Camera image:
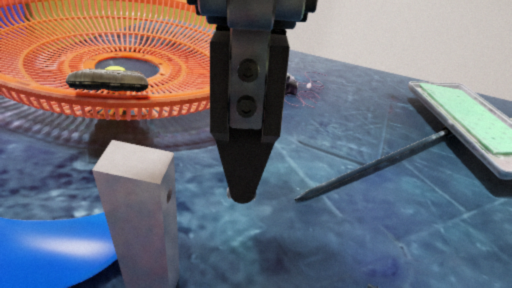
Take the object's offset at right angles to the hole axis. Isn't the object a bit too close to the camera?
Yes

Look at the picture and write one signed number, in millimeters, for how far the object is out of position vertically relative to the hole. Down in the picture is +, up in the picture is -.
-6.2 mm
